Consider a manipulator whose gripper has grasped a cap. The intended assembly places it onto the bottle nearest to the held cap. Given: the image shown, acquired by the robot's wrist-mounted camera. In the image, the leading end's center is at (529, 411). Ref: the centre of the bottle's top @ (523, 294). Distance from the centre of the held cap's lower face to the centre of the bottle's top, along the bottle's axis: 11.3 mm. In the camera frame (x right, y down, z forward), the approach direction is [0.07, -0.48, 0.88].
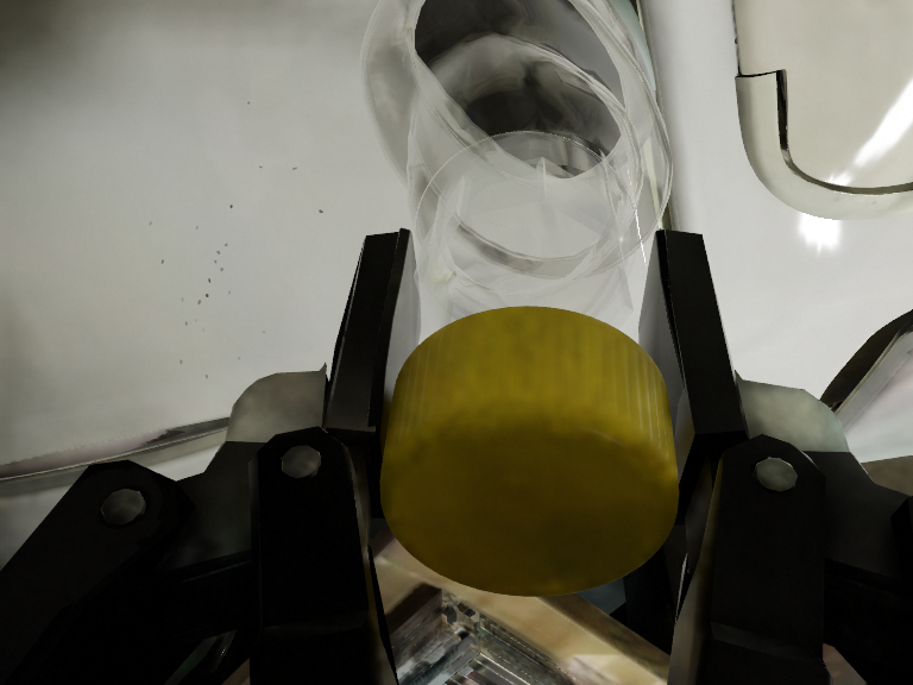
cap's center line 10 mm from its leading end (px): (528, 470)
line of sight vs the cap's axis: 45°
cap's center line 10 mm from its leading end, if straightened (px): (528, 457)
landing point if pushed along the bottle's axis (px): (529, 366)
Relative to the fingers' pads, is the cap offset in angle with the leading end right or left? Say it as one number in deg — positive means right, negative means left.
+1
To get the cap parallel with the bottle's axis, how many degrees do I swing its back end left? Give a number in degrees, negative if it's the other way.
0
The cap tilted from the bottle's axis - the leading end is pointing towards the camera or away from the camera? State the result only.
towards
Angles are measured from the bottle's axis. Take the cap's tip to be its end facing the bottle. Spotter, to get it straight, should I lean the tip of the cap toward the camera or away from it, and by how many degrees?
Away from the camera, 13°
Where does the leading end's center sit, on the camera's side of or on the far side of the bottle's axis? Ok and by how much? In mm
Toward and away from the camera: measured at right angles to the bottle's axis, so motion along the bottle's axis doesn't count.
11.1 mm to the far side
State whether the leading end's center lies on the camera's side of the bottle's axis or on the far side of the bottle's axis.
far side
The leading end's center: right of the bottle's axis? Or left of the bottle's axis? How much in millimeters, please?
0.8 mm right
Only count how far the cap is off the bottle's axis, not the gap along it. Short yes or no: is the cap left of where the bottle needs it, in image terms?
No
